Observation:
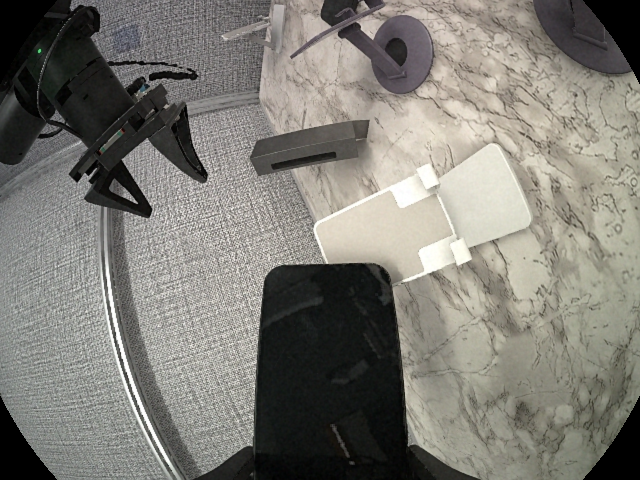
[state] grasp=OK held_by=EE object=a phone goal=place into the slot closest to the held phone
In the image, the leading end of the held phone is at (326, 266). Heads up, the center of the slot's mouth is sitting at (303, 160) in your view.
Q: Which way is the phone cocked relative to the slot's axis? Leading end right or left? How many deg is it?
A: Left, 1.0°
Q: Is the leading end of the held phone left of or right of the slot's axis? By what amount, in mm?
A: Right, 21.5 mm
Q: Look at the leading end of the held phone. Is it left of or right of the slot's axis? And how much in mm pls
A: Right, 21.5 mm
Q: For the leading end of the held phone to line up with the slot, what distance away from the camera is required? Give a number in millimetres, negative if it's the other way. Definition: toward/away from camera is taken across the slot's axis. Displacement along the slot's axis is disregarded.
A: 30.5
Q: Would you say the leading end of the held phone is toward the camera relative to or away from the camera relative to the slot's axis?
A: Toward
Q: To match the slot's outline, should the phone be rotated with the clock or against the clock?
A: against
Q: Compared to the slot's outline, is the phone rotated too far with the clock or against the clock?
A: with
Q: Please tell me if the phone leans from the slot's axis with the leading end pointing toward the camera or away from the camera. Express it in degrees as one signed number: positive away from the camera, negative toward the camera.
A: -0.9
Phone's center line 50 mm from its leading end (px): (329, 352)
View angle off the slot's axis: 35.2°
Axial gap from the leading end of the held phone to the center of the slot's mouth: 145.5 mm
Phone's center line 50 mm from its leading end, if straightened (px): (327, 352)
